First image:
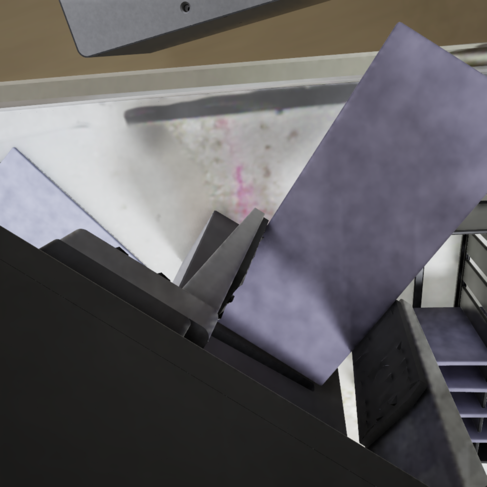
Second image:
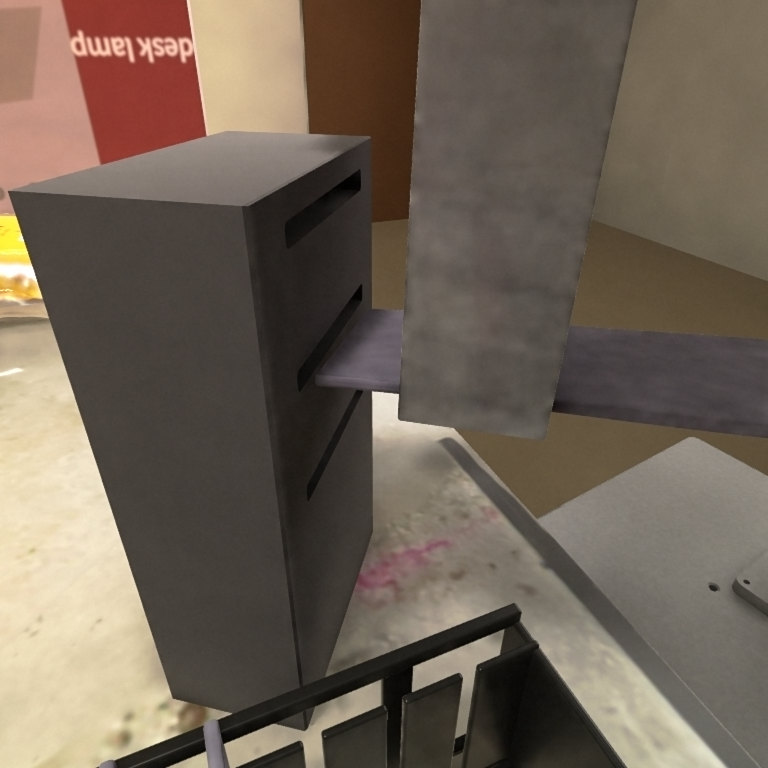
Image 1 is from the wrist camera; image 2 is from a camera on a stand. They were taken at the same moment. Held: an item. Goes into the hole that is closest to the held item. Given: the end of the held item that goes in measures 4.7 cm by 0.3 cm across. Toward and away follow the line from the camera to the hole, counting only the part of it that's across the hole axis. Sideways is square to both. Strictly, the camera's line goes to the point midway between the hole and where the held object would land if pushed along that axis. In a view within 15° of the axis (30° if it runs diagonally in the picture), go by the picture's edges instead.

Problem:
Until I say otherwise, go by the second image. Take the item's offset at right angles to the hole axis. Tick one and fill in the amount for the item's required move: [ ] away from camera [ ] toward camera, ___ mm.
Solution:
Away from camera, 0.8 mm
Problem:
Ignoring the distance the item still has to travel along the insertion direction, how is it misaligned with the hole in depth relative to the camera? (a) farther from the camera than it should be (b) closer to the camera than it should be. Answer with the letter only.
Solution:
b
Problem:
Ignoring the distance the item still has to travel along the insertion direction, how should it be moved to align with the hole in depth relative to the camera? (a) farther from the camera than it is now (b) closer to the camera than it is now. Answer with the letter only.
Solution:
a
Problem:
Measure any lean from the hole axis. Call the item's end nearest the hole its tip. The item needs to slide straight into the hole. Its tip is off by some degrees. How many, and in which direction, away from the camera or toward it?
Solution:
2 degrees, toward the camera.
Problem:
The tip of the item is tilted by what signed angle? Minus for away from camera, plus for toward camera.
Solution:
+2°
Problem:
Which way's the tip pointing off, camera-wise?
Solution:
Toward the camera.
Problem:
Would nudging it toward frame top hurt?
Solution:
No
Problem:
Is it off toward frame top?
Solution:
No
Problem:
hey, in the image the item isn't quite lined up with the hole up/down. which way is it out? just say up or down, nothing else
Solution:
down
